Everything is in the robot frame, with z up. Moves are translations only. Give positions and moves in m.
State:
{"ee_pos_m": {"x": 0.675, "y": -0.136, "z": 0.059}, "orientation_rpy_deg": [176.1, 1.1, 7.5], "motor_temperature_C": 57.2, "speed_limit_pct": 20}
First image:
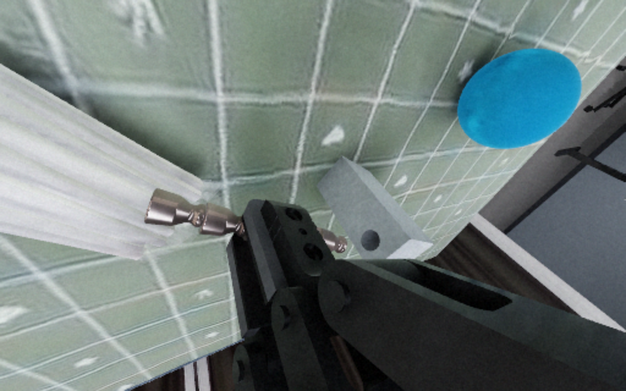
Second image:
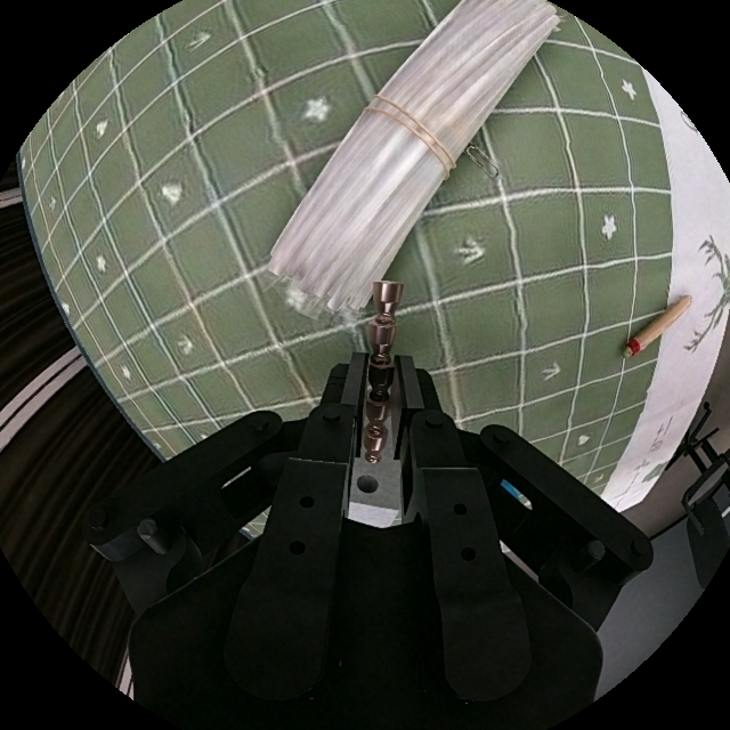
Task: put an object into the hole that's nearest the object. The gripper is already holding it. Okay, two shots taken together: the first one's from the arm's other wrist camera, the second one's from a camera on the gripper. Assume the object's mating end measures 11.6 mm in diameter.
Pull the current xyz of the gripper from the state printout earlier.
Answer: {"x": 0.675, "y": -0.136, "z": 0.059}
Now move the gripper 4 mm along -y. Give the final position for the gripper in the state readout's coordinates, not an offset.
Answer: {"x": 0.675, "y": -0.140, "z": 0.059}
